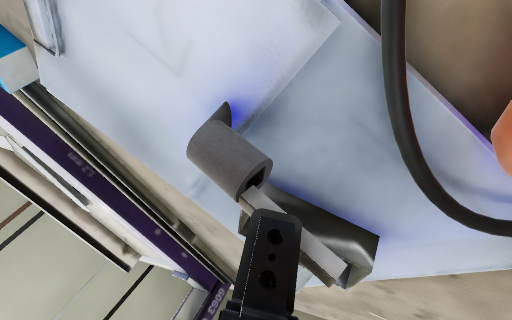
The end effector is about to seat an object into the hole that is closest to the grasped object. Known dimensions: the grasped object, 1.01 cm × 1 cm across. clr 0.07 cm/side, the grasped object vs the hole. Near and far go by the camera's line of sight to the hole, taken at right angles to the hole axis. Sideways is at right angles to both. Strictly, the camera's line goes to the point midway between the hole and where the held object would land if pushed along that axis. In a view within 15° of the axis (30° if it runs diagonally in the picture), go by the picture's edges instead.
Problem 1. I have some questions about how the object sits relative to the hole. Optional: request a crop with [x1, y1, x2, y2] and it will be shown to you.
[200, 130, 300, 230]
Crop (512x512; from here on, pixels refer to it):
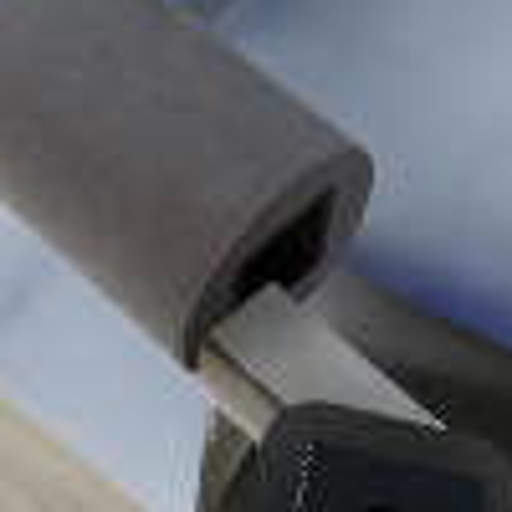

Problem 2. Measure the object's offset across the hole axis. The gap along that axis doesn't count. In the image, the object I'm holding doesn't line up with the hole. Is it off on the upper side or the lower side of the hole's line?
lower

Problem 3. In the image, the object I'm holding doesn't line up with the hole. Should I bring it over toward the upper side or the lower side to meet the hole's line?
upper

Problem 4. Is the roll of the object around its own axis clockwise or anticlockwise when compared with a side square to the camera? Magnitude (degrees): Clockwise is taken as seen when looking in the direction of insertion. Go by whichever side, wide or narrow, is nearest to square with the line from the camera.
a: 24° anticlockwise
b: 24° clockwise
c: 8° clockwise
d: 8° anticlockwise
b
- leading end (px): (236, 336)
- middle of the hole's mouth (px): (281, 263)
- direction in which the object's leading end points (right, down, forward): [-0.72, -0.58, 0.38]
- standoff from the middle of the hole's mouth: 0.4 mm
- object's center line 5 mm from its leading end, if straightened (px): (274, 368)
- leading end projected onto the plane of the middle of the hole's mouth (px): (233, 333)
